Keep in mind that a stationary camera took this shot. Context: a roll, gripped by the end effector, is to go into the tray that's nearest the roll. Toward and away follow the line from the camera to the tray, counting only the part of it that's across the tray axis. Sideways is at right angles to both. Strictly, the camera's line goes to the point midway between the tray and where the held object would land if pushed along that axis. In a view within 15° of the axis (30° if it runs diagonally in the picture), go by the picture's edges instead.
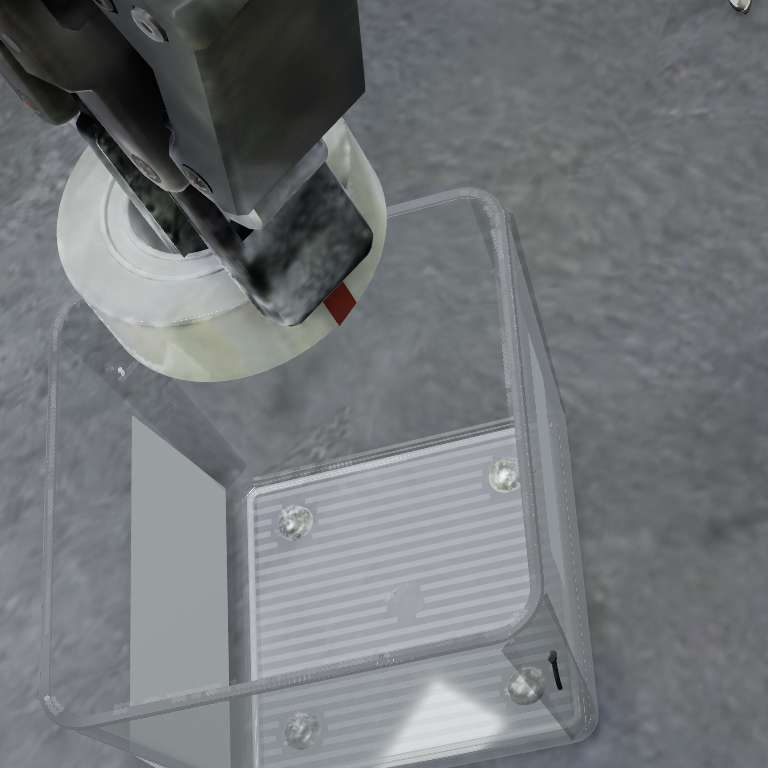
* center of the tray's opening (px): (274,448)
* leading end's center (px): (244,252)
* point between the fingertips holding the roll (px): (279,251)
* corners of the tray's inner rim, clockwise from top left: (59,303), (488,188), (531,621), (48,723)
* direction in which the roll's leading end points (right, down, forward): [0.34, 0.50, 0.79]
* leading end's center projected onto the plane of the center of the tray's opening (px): (357,401)
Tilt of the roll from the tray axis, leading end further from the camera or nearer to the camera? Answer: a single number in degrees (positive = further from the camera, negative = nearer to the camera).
-1
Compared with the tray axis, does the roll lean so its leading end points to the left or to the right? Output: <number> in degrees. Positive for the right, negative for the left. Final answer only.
-1
